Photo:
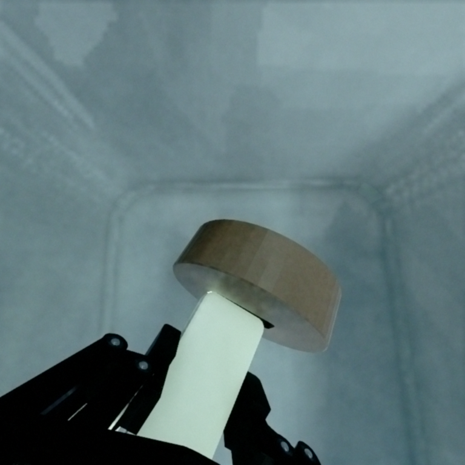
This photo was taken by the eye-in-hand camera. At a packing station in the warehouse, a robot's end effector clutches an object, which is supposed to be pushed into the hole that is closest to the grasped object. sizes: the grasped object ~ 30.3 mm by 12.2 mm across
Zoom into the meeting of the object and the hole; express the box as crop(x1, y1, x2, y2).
crop(110, 230, 340, 460)
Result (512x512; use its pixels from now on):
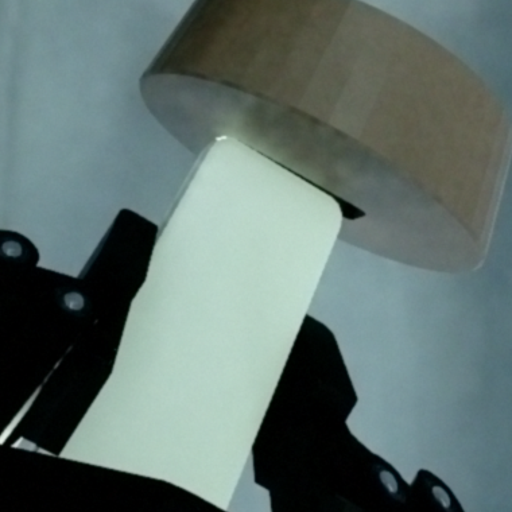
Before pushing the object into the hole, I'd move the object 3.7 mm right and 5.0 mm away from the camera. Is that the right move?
No. Roll the object 8.2 degrees counterclockwise, as seen from its tail end. Then make that move, and push it straight in.
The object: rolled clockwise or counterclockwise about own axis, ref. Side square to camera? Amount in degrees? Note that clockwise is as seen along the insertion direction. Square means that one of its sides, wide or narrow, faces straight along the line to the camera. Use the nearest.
Clockwise, 11.7 degrees
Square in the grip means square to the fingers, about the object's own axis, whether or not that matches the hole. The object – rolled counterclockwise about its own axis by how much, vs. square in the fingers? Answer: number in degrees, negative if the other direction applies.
3.2
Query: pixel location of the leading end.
(277, 169)
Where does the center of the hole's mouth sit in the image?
(292, 179)
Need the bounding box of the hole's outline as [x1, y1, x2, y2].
[226, 135, 369, 220]
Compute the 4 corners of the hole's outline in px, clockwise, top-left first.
(230, 135), (369, 214), (350, 220), (226, 150)
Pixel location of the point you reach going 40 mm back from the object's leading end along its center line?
(171, 387)
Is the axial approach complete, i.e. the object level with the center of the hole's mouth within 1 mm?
Yes
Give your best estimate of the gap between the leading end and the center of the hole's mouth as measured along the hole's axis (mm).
0.8 mm
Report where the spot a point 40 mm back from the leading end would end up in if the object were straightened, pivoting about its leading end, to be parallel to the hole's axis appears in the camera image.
(170, 387)
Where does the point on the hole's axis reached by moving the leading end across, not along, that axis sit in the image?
(290, 183)
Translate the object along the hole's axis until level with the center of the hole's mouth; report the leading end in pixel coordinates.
(279, 166)
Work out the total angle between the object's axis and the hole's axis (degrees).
0.8 degrees
